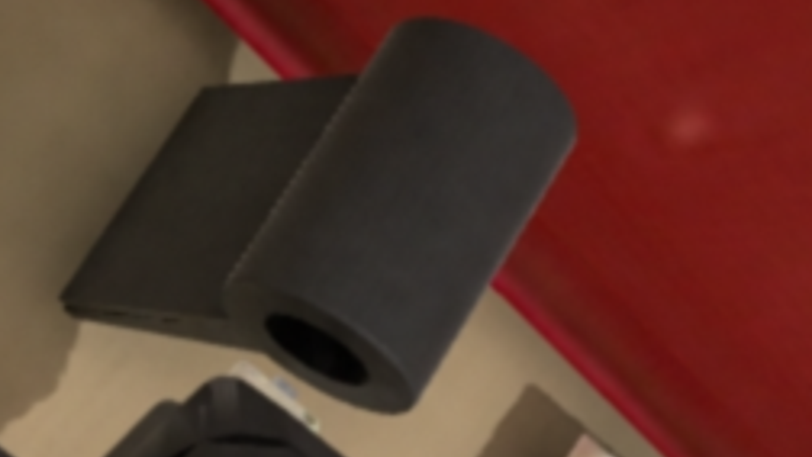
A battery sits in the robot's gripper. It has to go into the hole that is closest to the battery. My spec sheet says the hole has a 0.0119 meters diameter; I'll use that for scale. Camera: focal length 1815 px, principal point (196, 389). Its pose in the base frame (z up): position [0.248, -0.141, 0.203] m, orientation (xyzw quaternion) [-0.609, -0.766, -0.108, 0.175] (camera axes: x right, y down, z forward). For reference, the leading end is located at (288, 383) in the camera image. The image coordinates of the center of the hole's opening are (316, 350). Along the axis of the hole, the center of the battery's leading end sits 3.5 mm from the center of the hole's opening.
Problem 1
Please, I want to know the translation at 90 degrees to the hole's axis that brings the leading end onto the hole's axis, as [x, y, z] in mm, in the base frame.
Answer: [-0.2, -0.6, 3.2]
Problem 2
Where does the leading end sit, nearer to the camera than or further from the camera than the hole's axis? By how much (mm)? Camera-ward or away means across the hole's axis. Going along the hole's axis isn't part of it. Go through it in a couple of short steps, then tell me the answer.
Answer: Leading end at (288, 383), hole at (316, 350)
Gap along the axis ≈ 3.5 mm
Pushed straight in, it lands at (306, 355)
Its miss has a component of 10.2 px further from the camera
Scale that way ≈ 3.22 px/mm
Offset = 10.2 / 3.22 = 3.2 mm
So: 3.2 mm further
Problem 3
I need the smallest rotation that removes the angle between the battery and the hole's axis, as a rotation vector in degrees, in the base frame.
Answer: [-7, -18, 1]
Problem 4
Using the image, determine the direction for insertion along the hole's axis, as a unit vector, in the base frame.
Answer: [-0.92, 0.38, 0.00]
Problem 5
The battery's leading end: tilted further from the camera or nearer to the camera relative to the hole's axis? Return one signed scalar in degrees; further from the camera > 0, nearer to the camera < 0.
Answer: -18
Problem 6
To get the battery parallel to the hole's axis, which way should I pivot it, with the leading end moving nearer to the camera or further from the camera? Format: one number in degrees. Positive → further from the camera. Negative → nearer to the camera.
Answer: +18
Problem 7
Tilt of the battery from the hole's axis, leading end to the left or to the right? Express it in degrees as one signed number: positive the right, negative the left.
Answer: +8
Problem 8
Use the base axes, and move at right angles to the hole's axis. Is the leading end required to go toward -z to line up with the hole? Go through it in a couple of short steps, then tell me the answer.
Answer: Move to the right ≈ 0.6 mm, along [0.36, 0.87, 0.35]
Move further from the camera ≈ -3.2 mm, along [0.13, 0.33, -0.94]
z: 0.6 × 0.35 + -3.2 × -0.94 = 3.2 mm
So: no
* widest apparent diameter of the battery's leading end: 102 px
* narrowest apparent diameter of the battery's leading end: 1 px
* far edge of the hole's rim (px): (306, 366)
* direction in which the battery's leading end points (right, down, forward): [0.64, -0.77, -0.04]
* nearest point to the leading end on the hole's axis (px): (298, 378)
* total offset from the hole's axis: 3.2 mm
